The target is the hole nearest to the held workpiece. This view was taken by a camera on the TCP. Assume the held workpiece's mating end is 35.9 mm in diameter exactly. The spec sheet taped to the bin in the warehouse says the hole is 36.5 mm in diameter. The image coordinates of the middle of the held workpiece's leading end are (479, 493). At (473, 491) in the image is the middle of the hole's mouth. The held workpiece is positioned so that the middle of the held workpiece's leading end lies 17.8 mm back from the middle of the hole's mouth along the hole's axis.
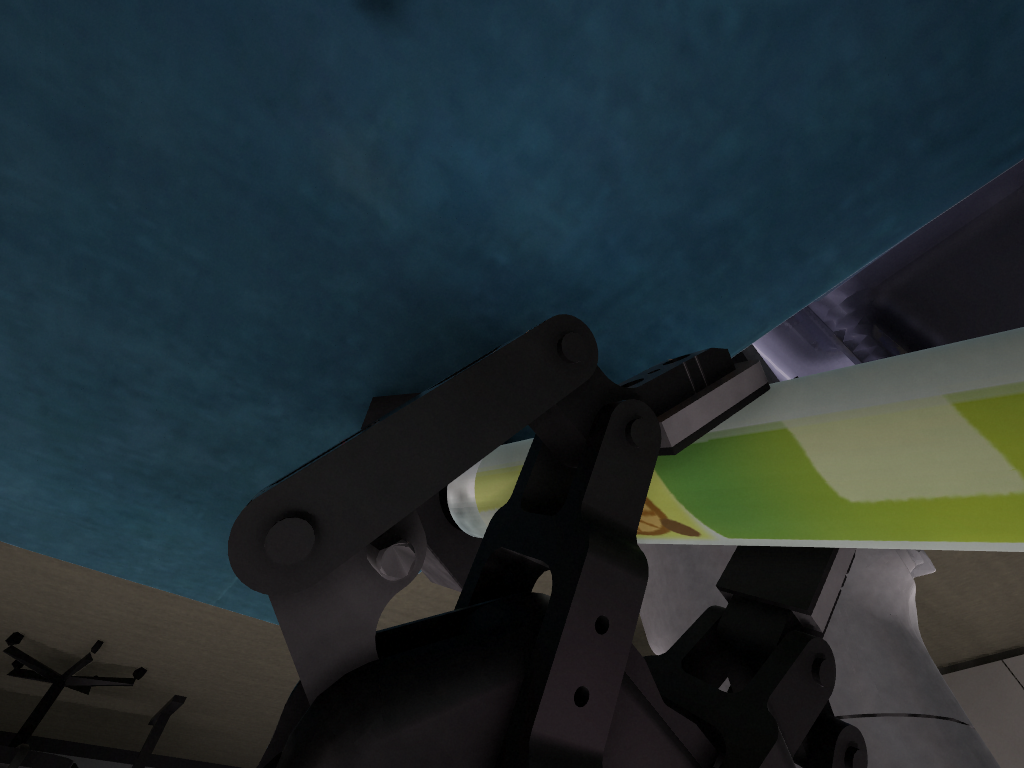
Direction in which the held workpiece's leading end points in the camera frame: [-0.64, 0.24, 0.73]
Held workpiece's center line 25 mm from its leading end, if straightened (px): (514, 493)
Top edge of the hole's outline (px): (474, 452)
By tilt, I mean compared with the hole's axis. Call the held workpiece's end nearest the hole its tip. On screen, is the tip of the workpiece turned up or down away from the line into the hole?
down
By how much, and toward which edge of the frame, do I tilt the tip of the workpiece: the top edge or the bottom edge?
3.3° toward the top edge
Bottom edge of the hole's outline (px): (472, 532)
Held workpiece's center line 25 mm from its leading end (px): (517, 490)
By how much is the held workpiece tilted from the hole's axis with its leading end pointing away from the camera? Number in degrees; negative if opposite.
-3.4
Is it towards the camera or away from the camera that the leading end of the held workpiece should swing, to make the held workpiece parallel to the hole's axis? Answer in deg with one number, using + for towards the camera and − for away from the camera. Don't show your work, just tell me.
-3.4
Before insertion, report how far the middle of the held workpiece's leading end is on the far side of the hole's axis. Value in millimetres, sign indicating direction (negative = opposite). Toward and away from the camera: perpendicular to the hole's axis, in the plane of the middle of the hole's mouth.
-7.8
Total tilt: 4.8°
